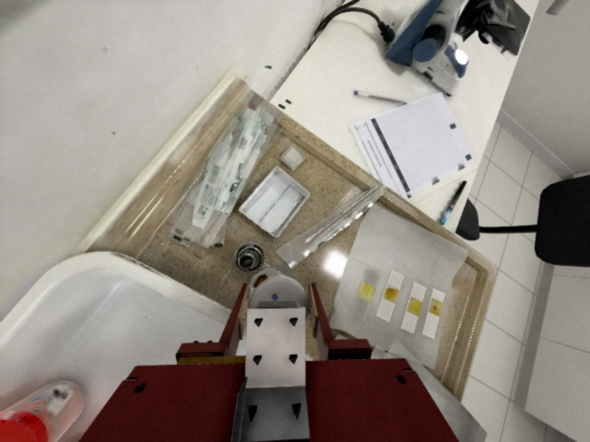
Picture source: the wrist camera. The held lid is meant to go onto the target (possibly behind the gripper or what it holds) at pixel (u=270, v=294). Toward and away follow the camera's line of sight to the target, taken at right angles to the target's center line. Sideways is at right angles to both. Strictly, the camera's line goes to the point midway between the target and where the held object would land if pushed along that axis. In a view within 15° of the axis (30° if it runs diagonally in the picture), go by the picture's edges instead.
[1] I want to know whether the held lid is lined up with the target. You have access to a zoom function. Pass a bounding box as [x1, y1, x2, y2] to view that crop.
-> [230, 240, 350, 360]
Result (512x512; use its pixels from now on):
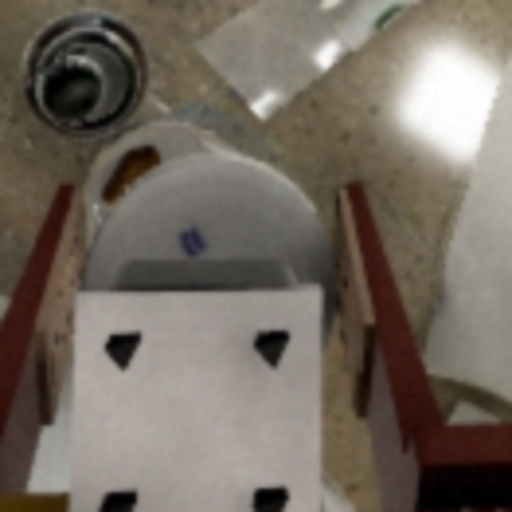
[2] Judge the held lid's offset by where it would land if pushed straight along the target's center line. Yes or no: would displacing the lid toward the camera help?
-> Yes
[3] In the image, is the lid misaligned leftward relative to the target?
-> No
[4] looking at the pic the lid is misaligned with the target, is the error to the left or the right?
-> to the right
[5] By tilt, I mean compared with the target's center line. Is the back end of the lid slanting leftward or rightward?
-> It slants leftward.
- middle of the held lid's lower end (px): [211, 279]
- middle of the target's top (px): [175, 230]
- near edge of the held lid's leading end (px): [155, 166]
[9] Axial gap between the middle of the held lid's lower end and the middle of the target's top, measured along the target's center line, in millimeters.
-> Hard to tell when looking along the axis: roughly 25 to 49 mm. A side view would settle it.
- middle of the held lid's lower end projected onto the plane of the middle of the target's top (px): [192, 244]
